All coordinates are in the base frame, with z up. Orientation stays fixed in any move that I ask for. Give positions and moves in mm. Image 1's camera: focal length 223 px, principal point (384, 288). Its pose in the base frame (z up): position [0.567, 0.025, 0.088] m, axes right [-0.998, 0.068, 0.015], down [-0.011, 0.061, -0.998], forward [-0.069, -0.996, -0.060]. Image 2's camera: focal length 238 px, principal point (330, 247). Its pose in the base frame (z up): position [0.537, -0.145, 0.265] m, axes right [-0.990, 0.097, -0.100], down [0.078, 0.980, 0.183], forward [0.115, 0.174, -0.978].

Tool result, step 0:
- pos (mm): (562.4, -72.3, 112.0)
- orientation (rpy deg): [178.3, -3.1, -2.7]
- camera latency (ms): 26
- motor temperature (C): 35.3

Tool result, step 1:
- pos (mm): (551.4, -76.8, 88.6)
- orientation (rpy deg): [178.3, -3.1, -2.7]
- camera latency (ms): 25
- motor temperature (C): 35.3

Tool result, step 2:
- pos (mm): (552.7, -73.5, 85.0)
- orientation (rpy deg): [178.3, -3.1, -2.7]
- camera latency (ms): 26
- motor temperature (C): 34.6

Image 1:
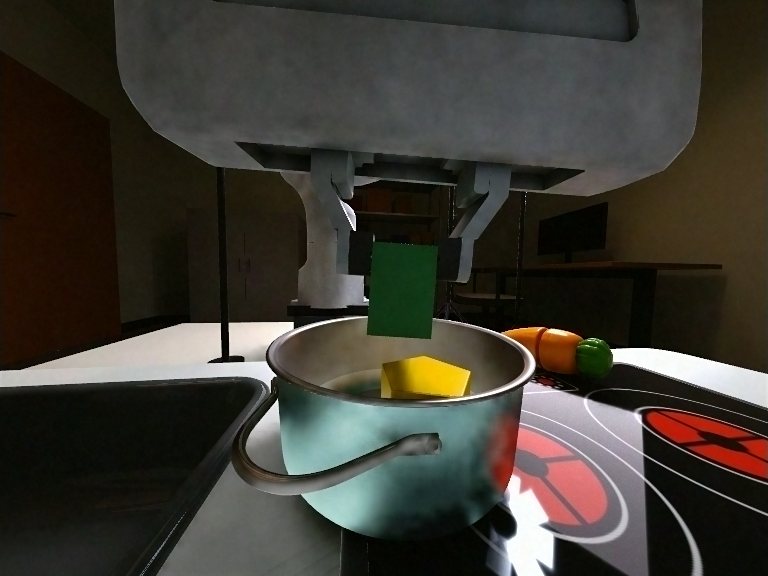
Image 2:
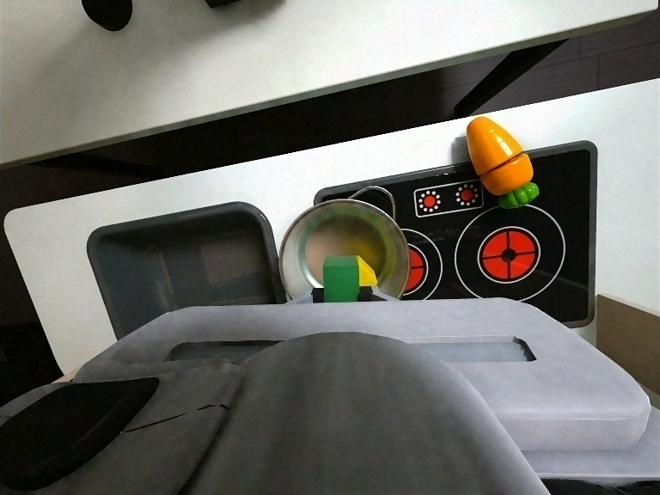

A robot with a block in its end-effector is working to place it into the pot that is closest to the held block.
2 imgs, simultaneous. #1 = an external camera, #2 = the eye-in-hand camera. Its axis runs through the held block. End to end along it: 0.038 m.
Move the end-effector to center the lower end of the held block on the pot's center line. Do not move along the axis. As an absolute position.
(551.1, -80.8, 85.0)
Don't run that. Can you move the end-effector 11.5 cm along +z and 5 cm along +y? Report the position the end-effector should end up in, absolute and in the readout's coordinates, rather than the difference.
(552.7, -23.5, 200.0)
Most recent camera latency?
26 ms
